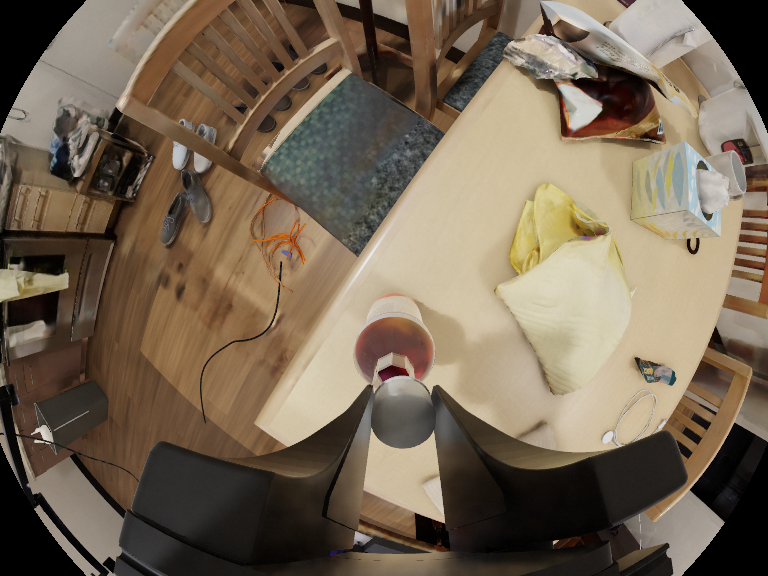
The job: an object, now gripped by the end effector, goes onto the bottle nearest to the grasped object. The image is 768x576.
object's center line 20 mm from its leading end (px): [402, 419]
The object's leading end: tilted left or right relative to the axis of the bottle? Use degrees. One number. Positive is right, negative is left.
-1
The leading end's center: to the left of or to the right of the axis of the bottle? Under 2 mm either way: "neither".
right
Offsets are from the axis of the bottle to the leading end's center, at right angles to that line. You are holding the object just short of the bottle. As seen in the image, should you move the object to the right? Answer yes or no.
No
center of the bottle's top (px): [393, 382]
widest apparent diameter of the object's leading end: 60 px
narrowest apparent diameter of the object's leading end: 53 px
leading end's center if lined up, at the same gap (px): [392, 398]
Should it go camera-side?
Yes.
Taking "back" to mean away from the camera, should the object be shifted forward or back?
forward
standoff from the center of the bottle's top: 21.9 mm
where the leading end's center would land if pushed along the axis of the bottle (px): [401, 386]
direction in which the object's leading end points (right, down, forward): [0.04, -0.02, 1.00]
